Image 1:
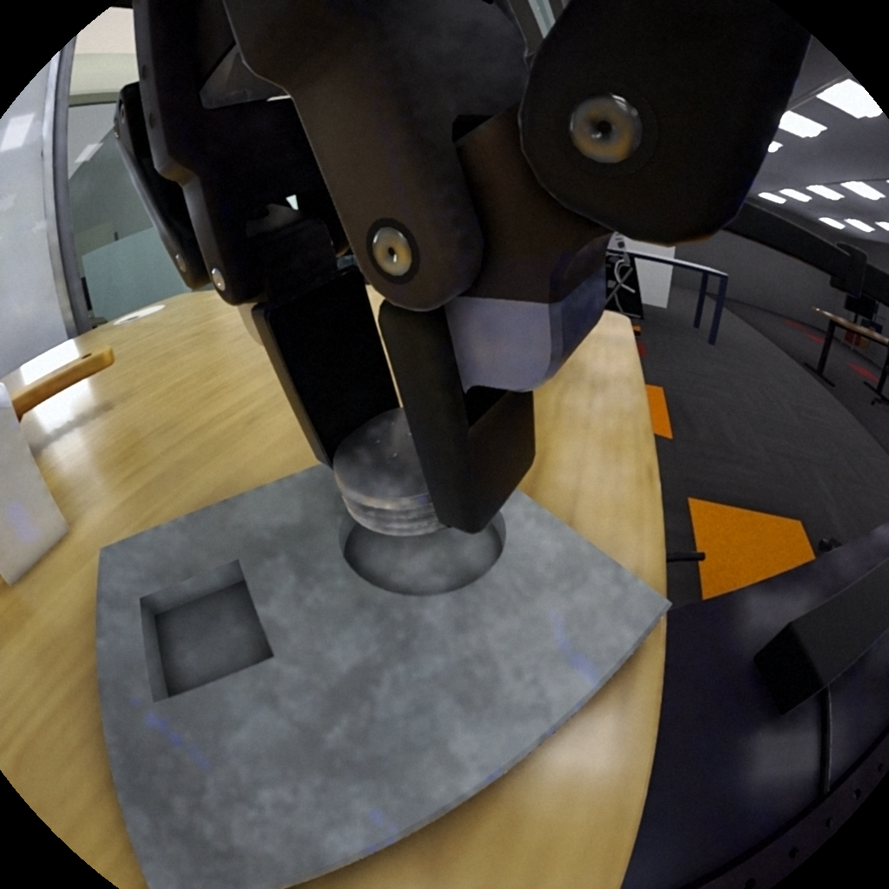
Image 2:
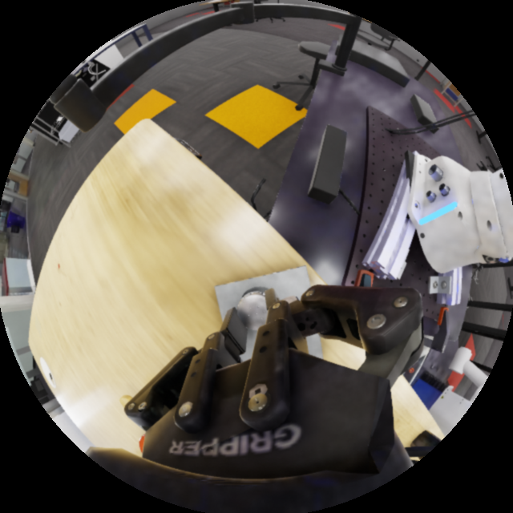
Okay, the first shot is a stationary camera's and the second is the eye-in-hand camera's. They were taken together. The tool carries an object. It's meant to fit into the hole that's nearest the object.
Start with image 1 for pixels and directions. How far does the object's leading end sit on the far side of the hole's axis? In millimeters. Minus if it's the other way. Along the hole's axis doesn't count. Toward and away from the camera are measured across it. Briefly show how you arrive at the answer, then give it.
Leading end at [418, 478], hole at [422, 526]
Gap along the axis ≈ 11.8 mm
Pushed straight in, it lands at [420, 520]
Its miss has a component of 6.2 px farther from the camera
Scale that way ≈ 3.25 px/mm
Offset = 6.2 / 3.25 = 1.9 mm
=> 1.9

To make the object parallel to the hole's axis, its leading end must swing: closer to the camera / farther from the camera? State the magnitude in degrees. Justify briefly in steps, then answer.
Leading end at [418, 478]
10 mm back along its center line: [409, 437]
If it were straight, that would be at [416, 435]
The difference has a component of 0.7 px closer to the camera
At about 2.88 px/mm, that's 0.7 / 2.88 = 0.2 mm
Its tail end leans asin(0.2 / 10) = 1° that way, so its leading end points farther from the camera
=> 1 degree closer

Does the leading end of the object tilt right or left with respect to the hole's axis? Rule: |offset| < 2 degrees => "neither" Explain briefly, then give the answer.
Leading end at [418, 478]
10 mm back along its center line: [409, 437]
If it were straight, that would be at [416, 435]
The difference has a component of 7.3 px left
At about 5.43 px/mm, that's 7.3 / 5.43 = 1.3 mm
Its tail end leans asin(1.3 / 10) = 7° that way, so its leading end points right
=> right
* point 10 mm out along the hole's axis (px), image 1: [420, 491]
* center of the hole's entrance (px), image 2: [259, 306]
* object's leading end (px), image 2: [256, 309]
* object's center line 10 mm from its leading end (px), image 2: [256, 313]
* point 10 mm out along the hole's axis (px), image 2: [259, 309]
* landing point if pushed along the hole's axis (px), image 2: [257, 306]

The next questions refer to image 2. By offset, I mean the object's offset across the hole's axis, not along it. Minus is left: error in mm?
-1.9 mm

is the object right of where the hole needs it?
no
